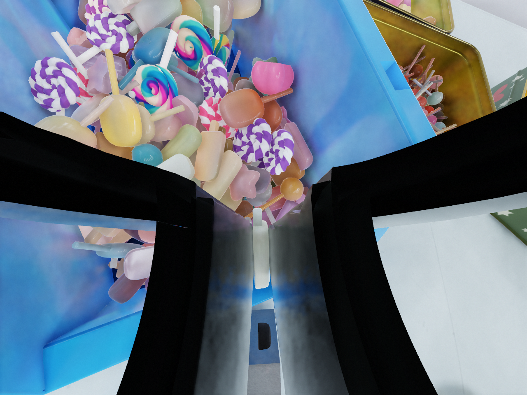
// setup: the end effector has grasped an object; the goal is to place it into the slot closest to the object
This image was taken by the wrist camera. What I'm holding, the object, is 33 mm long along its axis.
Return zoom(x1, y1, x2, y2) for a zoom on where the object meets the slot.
zoom(120, 115, 400, 395)
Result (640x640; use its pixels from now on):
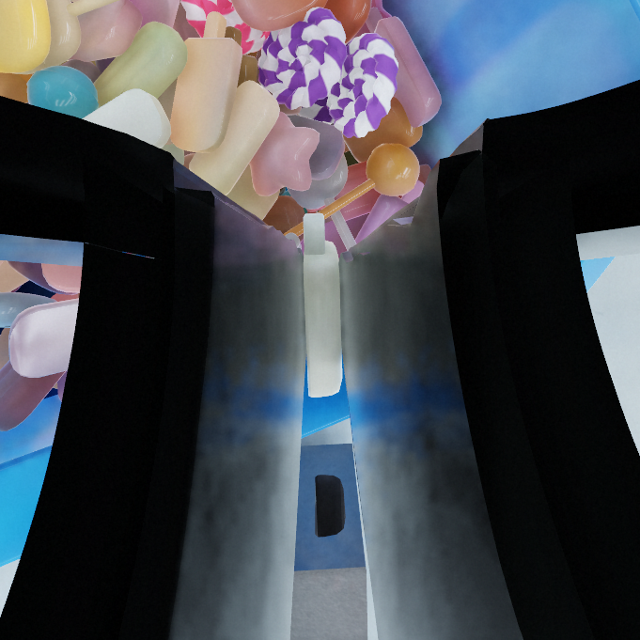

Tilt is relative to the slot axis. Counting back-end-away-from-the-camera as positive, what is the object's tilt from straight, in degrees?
-2.0 degrees

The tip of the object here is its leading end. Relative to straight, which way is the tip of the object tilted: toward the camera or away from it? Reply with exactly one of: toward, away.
away

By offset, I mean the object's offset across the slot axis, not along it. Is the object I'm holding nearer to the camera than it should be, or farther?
It's nearer than it should be.

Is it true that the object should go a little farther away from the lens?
Yes

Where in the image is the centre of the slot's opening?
(329, 503)

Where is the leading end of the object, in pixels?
(324, 382)

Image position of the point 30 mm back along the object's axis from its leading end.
(319, 229)

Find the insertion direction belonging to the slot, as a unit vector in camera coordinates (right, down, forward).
[0.03, 0.98, 0.21]

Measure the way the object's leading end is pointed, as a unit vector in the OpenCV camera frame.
[0.02, 0.97, 0.24]

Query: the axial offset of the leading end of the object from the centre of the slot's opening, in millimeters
37.8 mm

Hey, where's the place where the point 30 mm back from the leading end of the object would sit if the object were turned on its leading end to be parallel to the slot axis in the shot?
(318, 227)

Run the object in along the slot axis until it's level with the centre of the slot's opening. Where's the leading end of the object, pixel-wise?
(331, 546)
